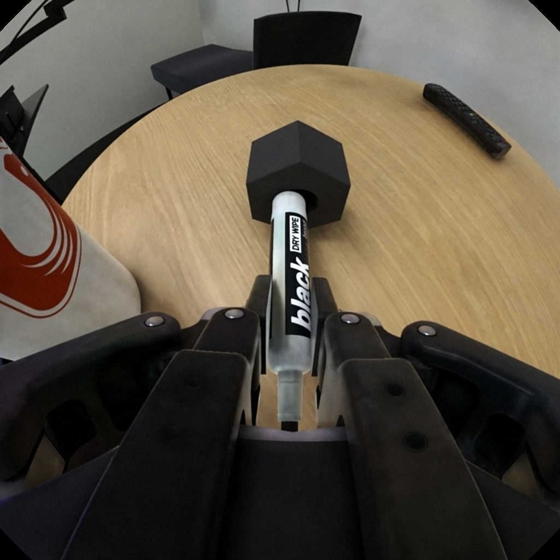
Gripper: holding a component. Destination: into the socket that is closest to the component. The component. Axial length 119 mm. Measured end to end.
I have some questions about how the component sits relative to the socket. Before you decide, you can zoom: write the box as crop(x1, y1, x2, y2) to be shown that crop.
crop(200, 130, 380, 310)
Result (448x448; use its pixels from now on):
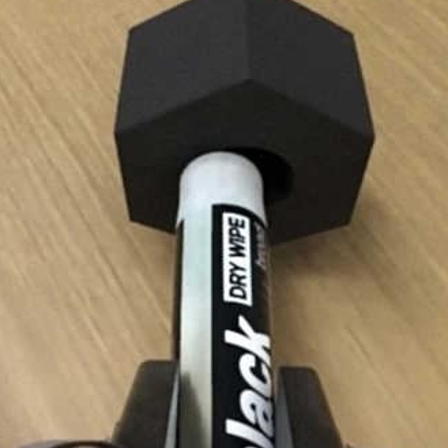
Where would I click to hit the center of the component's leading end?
(221, 183)
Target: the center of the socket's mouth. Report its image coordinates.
(242, 181)
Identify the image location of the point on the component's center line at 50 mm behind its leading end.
(222, 362)
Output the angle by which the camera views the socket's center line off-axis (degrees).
50°
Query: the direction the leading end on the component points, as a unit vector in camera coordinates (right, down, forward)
[0.02, -0.82, 0.57]
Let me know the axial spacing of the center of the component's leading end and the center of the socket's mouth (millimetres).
2 mm
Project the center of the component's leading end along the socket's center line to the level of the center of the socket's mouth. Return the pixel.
(221, 176)
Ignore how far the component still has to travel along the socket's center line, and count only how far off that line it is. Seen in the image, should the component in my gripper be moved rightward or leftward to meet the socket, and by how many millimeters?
Rightward, 5 mm
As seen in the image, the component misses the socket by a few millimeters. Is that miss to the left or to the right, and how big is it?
To the left, 5 mm
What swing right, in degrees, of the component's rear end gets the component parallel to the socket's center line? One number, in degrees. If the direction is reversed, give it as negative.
-1
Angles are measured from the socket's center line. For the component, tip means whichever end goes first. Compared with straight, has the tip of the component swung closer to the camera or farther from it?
farther
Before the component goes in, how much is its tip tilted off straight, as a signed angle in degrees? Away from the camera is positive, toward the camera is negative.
+12°
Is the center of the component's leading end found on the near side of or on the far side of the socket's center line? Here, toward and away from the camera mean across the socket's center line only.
near side
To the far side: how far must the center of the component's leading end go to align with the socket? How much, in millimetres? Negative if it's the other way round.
+2
